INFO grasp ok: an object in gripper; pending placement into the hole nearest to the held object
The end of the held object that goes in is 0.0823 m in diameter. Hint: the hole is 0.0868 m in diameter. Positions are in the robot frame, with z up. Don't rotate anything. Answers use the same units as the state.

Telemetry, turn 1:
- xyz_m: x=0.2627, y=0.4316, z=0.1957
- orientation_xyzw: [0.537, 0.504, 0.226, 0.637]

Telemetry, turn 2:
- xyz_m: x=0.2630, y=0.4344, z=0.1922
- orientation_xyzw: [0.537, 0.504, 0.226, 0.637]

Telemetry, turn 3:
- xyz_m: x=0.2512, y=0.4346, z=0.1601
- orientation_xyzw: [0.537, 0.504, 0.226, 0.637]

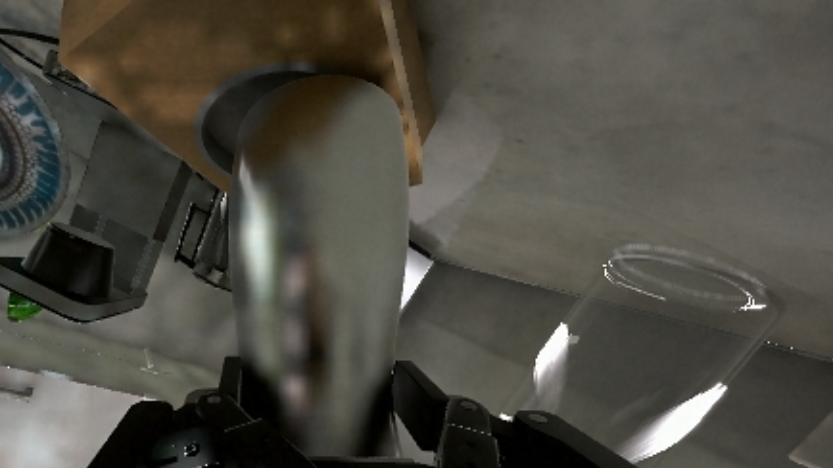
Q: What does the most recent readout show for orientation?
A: [0.537, 0.504, 0.226, 0.637]
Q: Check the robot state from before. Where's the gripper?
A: x=0.2512, y=0.4346, z=0.1601
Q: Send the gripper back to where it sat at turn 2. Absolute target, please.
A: x=0.2630, y=0.4344, z=0.1922
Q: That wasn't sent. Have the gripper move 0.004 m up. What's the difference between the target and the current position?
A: x=0.0000, y=0.0000, z=0.0040
